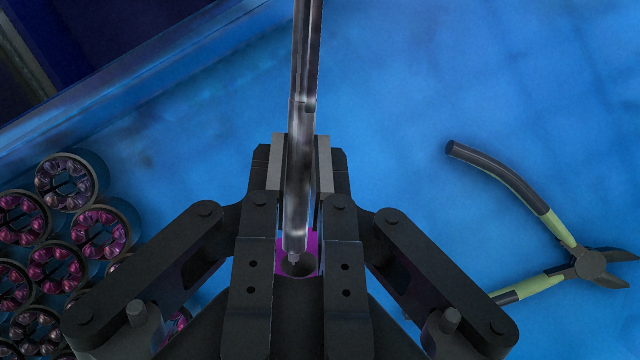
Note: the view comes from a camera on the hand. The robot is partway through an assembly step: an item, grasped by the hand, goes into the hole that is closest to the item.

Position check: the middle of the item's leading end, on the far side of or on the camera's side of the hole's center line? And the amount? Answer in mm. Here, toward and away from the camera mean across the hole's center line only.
camera's side, 2.1 mm
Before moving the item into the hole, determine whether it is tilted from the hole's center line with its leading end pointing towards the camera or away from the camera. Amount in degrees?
towards, 12°
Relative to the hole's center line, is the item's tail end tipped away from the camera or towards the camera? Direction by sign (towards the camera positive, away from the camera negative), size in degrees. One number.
-12
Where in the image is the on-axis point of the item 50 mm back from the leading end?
(298, 170)
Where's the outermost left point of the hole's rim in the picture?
(281, 264)
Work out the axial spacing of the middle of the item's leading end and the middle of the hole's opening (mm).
1.8 mm
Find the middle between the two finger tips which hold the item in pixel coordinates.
(299, 160)
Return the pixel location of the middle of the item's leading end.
(293, 264)
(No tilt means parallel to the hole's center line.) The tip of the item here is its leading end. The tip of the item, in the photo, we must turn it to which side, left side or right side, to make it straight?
right
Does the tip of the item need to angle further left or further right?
Further right
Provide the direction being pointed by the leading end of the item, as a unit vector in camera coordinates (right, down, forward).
[-0.07, 0.90, 0.42]
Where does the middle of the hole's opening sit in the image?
(299, 264)
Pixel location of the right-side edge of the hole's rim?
(316, 263)
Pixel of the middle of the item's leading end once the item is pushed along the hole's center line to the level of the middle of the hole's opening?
(293, 267)
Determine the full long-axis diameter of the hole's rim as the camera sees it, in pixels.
35 px
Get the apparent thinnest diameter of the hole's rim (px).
26 px
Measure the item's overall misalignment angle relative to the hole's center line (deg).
12°
